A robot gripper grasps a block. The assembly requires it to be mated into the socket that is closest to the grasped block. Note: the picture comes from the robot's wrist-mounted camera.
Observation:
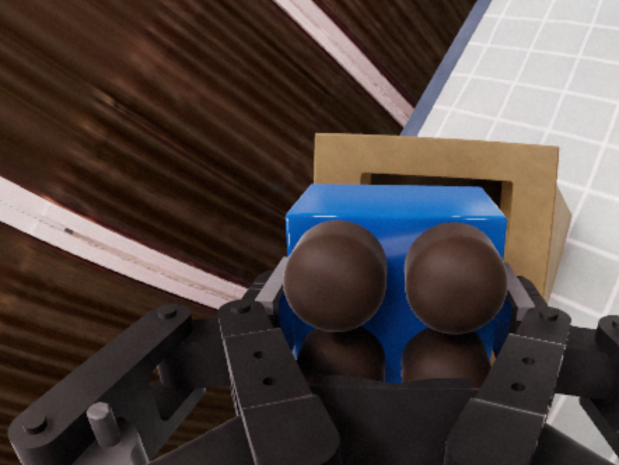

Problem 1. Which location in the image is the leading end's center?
[394, 266]

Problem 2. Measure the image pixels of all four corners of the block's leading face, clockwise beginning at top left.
[309, 183], [483, 186], [469, 337], [316, 334]

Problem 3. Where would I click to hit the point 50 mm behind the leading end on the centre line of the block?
[394, 337]

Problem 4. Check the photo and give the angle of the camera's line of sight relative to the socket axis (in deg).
14 degrees

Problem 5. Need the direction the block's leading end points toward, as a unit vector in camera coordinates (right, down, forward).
[0.03, -0.28, 0.96]

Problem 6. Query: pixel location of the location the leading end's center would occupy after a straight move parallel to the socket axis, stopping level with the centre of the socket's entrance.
[399, 251]

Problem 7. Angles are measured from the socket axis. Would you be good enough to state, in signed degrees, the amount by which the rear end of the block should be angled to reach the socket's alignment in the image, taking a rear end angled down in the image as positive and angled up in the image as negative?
-6°
